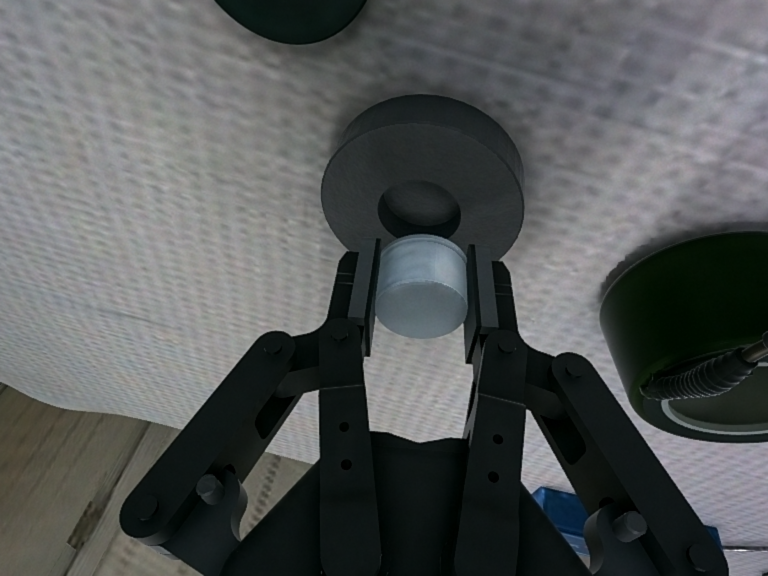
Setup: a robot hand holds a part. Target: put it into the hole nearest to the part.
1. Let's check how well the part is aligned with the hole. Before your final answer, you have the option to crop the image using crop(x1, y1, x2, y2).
crop(310, 130, 550, 370)
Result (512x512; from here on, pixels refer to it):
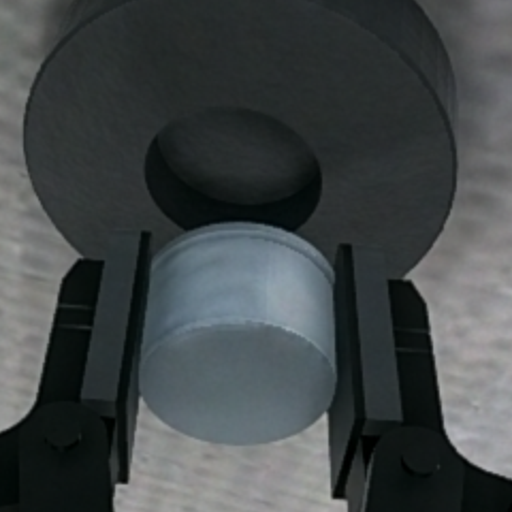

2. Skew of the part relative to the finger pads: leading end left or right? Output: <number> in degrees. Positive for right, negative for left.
0

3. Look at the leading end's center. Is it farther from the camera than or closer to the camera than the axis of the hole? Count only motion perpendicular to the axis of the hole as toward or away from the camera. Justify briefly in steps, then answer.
Leading end at (239, 294), hole at (231, 180)
Gap along the axis ≈ 30.0 mm
Pushed straight in, it lands at (260, 182)
Its miss has a component of 3.6 px closer to the camera
Scale that way ≈ 3.93 px/mm
Offset = 3.6 / 3.93 = 0.9 mm
Final answer: closer

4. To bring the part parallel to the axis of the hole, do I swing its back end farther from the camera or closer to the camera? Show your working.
If it were straight, the part would be seen about 47° from end-on
It's seen about 46° from end-on
Its back end leans 47 - 46 = 1° closer to the camera, so its leading end points farther from the camera
Final answer: farther

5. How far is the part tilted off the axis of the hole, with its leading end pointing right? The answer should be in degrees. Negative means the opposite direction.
-6

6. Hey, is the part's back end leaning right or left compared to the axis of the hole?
right

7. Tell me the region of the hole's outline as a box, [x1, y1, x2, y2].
[143, 106, 321, 245]

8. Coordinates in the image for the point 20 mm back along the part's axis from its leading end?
(236, 383)

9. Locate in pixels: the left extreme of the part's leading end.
(142, 282)

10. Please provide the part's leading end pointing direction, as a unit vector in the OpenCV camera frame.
[0.08, -0.74, 0.66]

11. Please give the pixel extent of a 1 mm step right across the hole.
5.1

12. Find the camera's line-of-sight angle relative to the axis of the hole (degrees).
41°
